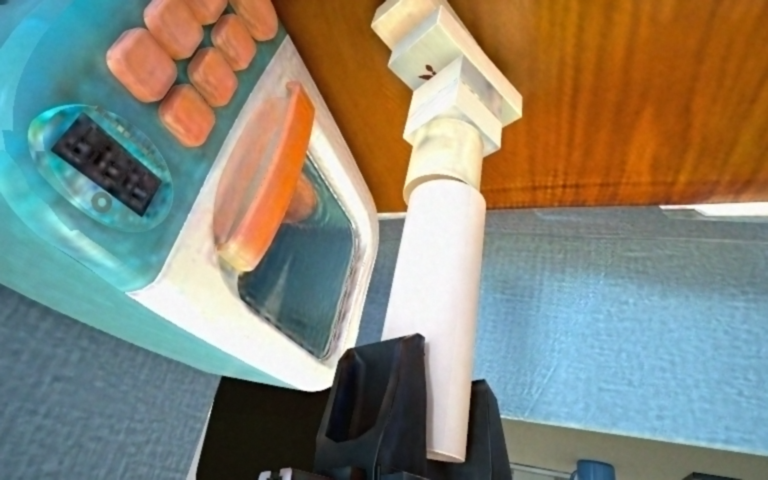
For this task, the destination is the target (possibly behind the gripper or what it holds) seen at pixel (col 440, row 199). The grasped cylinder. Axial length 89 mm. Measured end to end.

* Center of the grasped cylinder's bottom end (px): [447, 203]
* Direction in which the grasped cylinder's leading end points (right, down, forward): [0.19, -0.84, 0.50]
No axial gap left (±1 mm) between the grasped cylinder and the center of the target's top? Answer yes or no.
Yes
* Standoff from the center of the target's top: 0.4 mm
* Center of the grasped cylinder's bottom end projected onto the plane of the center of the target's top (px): [447, 202]
